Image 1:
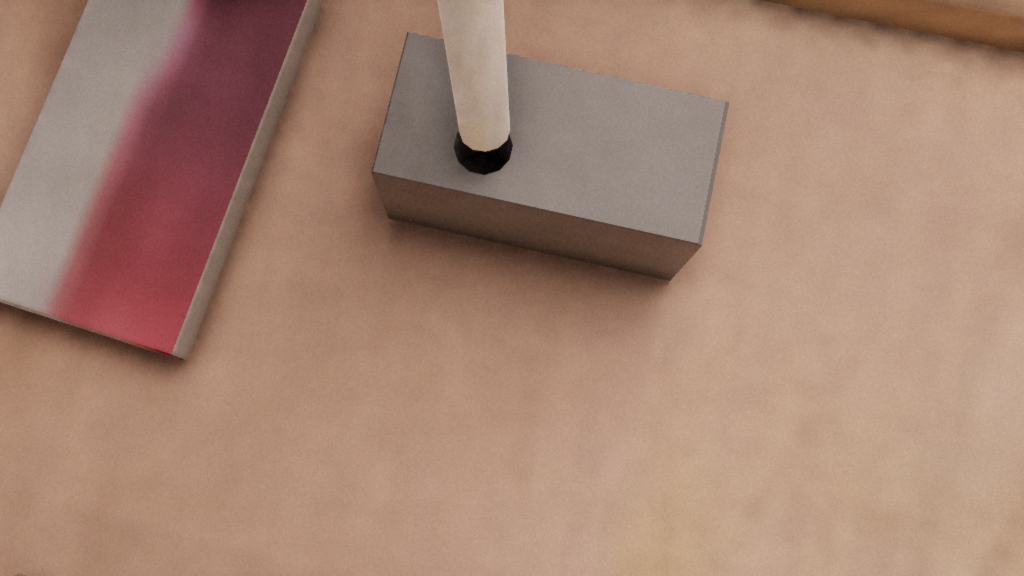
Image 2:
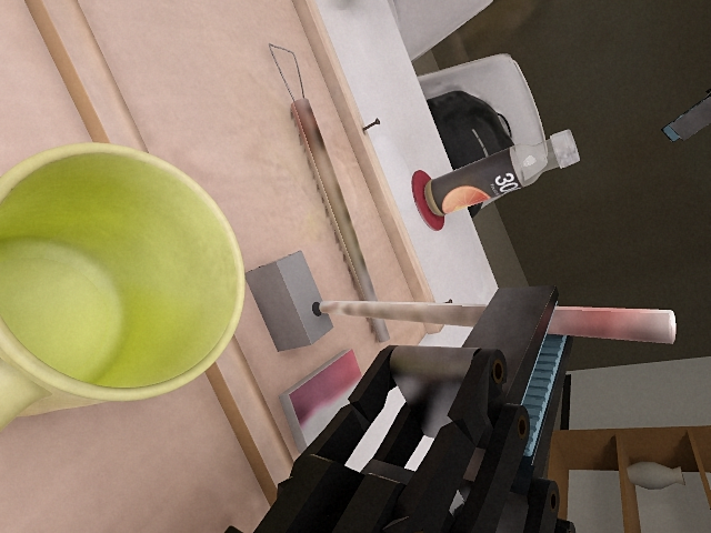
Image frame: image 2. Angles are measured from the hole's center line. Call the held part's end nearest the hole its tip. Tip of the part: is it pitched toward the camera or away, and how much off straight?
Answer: Away, 15°

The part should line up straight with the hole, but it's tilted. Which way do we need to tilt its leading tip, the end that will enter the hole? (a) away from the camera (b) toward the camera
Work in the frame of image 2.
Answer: b

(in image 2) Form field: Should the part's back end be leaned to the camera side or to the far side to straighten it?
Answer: The back end should be leaned 15° to the far side.

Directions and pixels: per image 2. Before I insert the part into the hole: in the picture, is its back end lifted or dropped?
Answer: Dropped

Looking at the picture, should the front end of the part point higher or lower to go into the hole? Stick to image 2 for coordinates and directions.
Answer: lower
